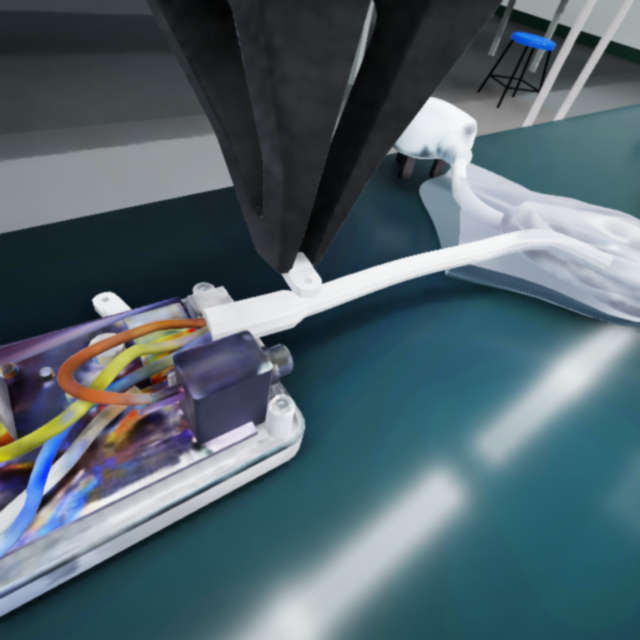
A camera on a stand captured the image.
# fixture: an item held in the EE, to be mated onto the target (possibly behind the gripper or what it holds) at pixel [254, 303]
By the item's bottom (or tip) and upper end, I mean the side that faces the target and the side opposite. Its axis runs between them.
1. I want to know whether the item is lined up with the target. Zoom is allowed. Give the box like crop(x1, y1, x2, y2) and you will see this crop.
crop(140, 170, 390, 420)
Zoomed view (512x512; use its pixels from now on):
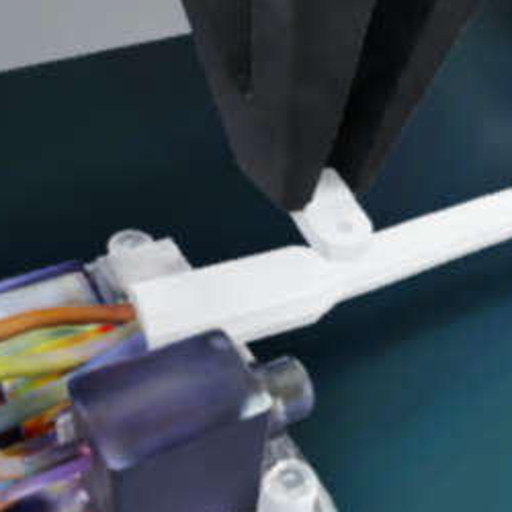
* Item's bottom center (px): (317, 209)
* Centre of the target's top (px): (233, 273)
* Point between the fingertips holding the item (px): (302, 183)
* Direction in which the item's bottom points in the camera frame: [-0.17, 0.68, 0.72]
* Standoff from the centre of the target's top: 10 mm
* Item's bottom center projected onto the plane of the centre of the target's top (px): (308, 264)

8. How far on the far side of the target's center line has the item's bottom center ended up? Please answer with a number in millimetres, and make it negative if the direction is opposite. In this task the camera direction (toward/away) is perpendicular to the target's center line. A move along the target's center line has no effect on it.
4

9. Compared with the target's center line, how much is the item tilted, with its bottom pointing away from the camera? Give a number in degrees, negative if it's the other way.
1

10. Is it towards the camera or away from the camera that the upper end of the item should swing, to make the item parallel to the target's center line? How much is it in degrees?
1° away
